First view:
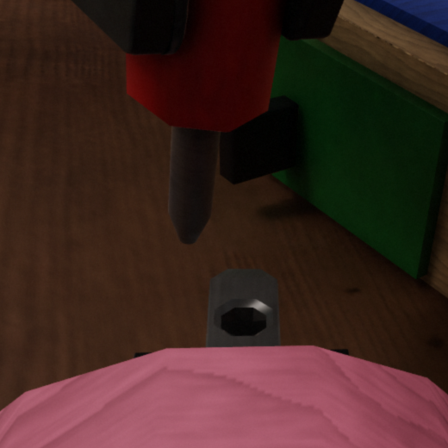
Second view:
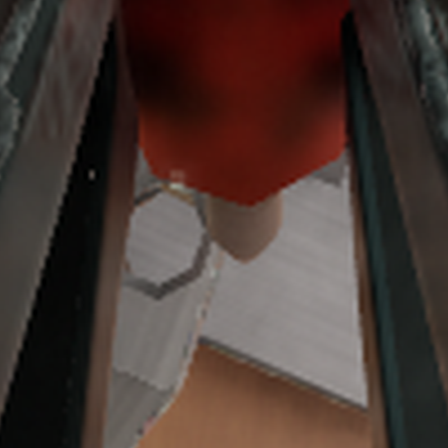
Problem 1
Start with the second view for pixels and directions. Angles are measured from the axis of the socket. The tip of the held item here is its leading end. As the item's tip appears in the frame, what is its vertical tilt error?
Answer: Tip tilted down

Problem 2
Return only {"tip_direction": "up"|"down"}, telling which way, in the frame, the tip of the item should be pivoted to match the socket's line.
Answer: {"tip_direction": "up"}

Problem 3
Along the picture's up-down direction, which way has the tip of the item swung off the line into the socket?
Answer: Downward

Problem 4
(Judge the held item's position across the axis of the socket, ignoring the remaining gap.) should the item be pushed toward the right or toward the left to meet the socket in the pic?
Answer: toward the left

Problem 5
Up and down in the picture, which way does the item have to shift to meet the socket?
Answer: Up

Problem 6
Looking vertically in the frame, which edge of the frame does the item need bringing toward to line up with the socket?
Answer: The top edge

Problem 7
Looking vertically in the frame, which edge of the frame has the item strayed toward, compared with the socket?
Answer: The bottom edge
